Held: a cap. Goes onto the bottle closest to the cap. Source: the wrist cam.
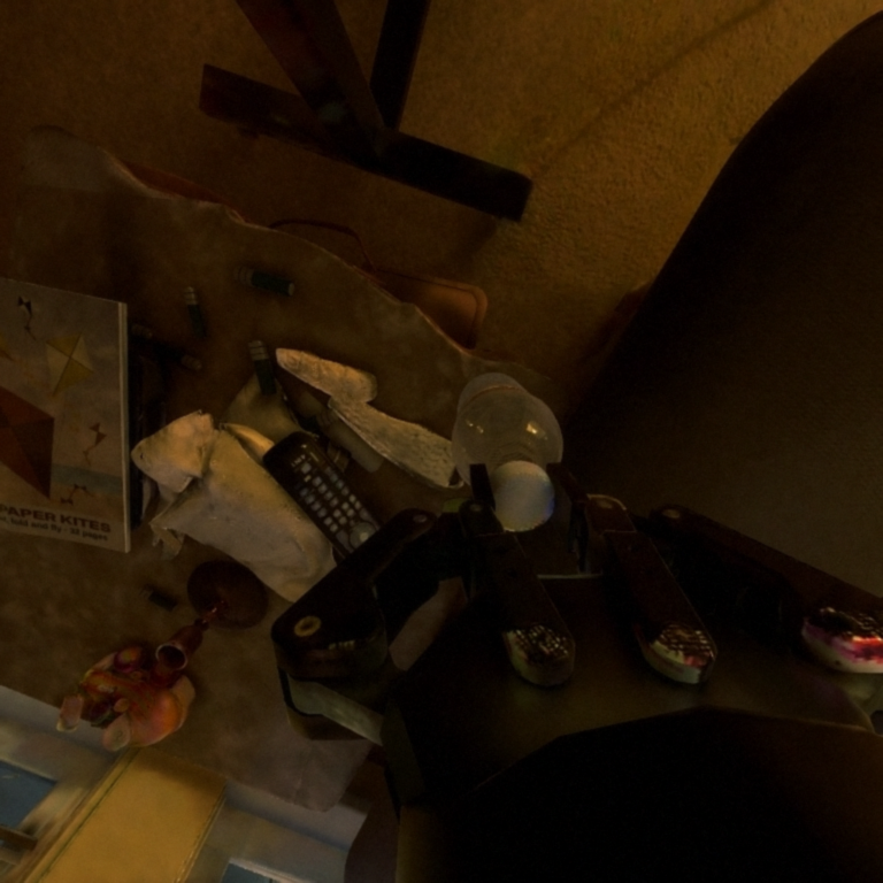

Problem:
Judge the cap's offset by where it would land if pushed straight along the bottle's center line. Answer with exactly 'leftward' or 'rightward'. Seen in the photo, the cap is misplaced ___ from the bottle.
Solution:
leftward
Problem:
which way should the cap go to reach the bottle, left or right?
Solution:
right
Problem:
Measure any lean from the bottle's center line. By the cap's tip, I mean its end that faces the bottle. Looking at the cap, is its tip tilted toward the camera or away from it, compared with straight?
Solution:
toward
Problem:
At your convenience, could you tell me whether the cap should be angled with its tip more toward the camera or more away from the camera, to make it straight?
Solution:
Away
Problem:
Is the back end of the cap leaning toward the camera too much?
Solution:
No
